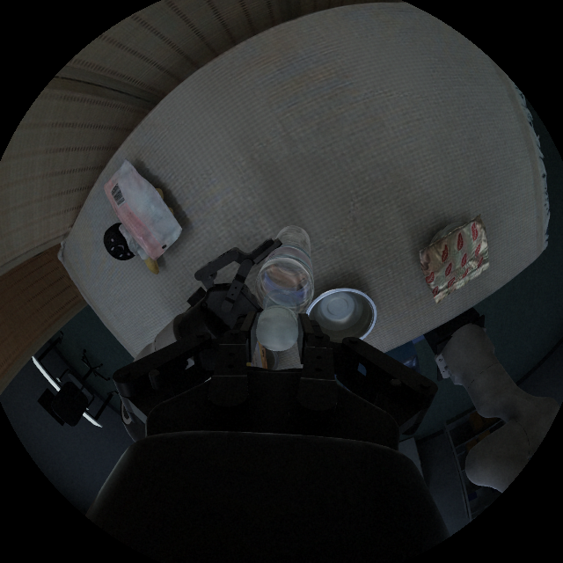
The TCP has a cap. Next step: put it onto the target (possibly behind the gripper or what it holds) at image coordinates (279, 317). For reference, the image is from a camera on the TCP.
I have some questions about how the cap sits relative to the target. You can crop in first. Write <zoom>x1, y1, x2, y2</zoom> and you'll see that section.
<zoom>230, 270, 330, 370</zoom>
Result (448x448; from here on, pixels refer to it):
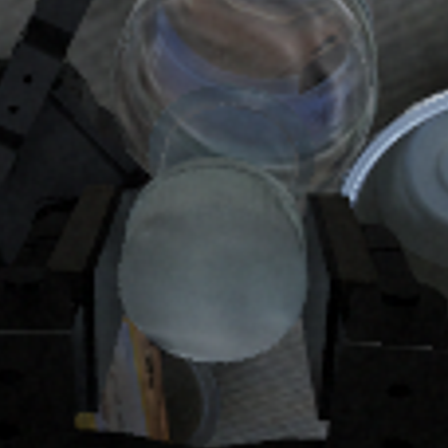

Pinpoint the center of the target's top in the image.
(221, 211)

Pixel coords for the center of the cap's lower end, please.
(215, 239)

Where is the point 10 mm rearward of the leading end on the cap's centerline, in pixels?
(212, 268)

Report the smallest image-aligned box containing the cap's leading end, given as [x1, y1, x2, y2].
[126, 156, 304, 314]

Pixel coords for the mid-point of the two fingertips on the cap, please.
(214, 259)

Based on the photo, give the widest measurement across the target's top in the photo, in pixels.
145 px

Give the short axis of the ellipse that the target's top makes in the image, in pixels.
114 px

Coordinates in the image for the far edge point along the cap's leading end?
(202, 313)

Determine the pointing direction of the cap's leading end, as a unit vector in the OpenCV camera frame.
[0.02, -0.30, 0.95]

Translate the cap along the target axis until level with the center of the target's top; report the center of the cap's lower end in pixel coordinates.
(218, 220)

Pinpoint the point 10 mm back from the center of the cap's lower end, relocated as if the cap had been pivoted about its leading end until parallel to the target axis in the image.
(208, 276)

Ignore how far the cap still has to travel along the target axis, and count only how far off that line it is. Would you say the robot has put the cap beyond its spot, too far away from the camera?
Yes

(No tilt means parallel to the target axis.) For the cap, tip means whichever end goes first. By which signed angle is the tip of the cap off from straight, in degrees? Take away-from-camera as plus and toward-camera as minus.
+10.1°

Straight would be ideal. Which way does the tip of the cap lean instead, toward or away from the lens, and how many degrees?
Away from the lens, 10.1°

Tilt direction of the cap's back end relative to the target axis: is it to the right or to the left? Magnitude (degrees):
Right, 2.6°
